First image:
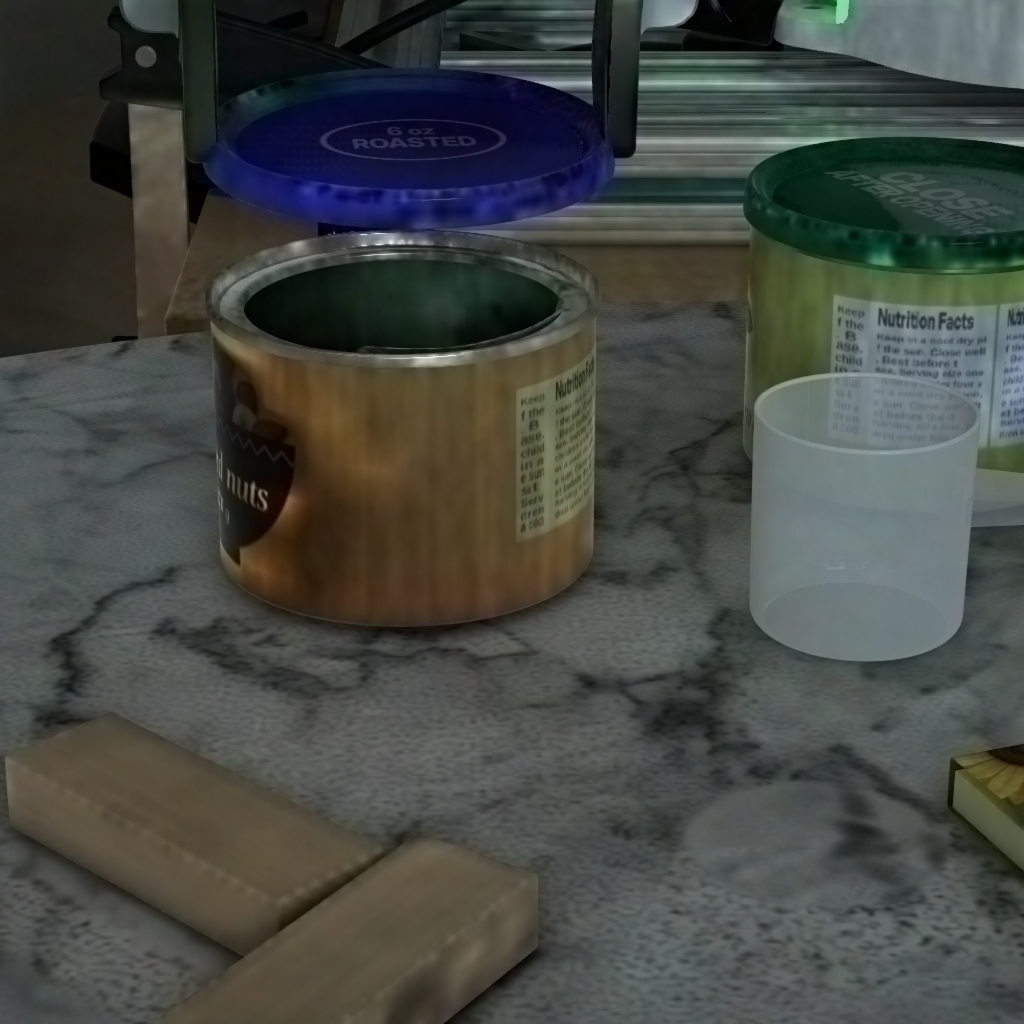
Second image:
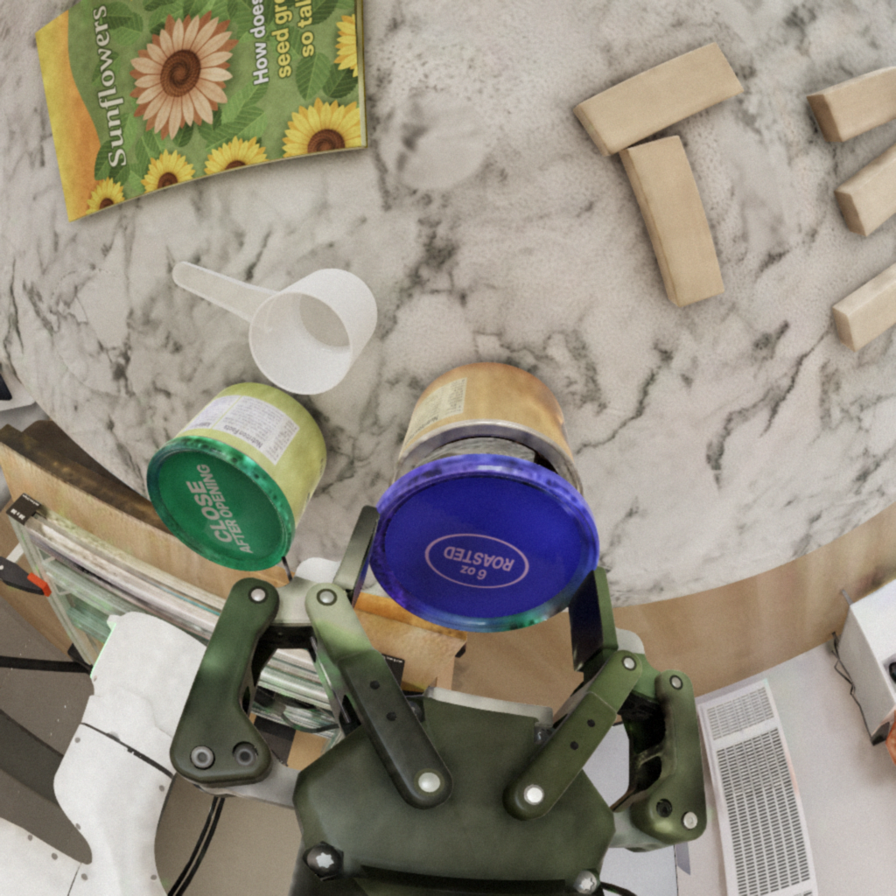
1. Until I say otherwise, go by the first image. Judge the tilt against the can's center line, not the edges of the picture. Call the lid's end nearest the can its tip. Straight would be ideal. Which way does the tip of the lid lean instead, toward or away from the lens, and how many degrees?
Away from the lens, 2°
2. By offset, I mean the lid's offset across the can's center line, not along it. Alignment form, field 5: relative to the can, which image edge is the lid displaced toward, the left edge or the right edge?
Right edge
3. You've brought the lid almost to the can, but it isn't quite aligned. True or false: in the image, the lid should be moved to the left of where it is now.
True
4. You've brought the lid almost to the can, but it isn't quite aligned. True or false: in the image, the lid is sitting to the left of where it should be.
False
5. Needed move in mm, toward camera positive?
-4.0 mm
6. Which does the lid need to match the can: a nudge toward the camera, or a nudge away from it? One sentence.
It needs a nudge away from the camera.
